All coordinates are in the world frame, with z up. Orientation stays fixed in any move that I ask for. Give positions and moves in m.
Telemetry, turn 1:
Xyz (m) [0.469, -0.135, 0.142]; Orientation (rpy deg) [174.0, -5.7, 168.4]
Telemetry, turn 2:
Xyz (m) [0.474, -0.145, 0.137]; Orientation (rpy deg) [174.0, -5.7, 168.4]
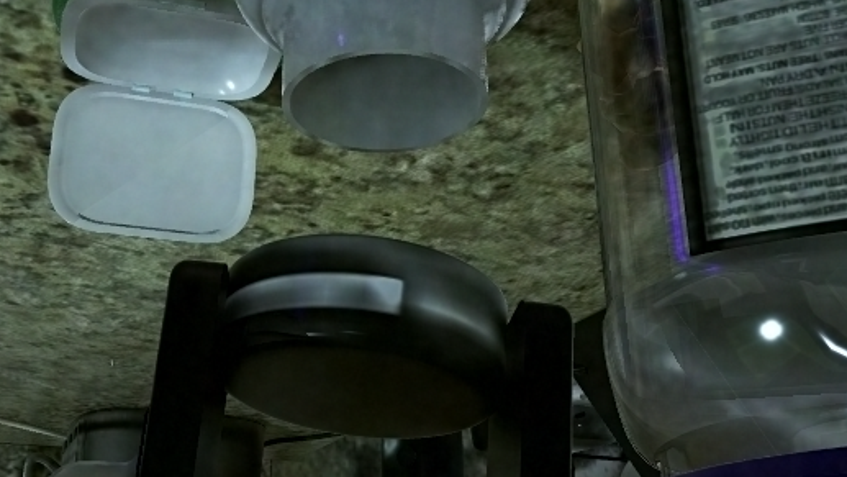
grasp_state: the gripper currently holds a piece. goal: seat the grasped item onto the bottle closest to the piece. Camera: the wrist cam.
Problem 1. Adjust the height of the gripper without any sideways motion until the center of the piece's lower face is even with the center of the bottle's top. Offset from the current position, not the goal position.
[0.000, 0.000, -0.031]
